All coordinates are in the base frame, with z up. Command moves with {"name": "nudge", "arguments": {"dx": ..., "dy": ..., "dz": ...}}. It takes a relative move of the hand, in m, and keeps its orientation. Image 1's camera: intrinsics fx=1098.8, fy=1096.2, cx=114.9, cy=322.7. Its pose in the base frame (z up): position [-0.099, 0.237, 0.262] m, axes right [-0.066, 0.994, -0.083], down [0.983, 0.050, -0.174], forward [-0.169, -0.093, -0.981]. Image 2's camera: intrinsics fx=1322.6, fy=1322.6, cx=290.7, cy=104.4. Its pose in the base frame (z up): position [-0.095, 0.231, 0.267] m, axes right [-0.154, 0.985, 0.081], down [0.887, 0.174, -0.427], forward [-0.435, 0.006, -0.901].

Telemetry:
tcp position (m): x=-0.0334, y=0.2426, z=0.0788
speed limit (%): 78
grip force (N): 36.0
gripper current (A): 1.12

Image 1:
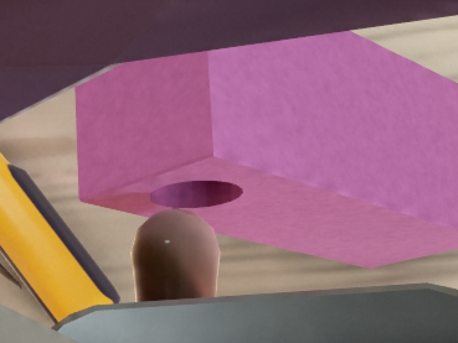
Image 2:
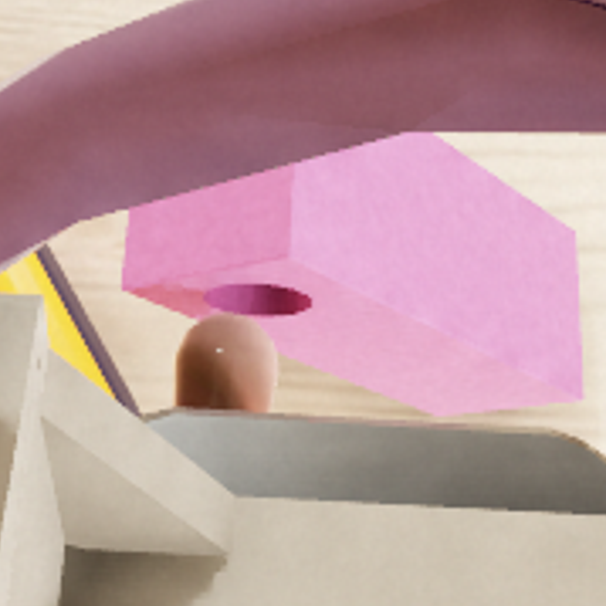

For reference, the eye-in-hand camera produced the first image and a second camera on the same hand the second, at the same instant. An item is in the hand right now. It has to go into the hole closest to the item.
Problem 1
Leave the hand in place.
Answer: {"name": "nudge", "arguments": {"dx": 0.0000, "dy": 0.0000, "dz": 0.0000}}

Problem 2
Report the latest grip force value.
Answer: 36.0 N
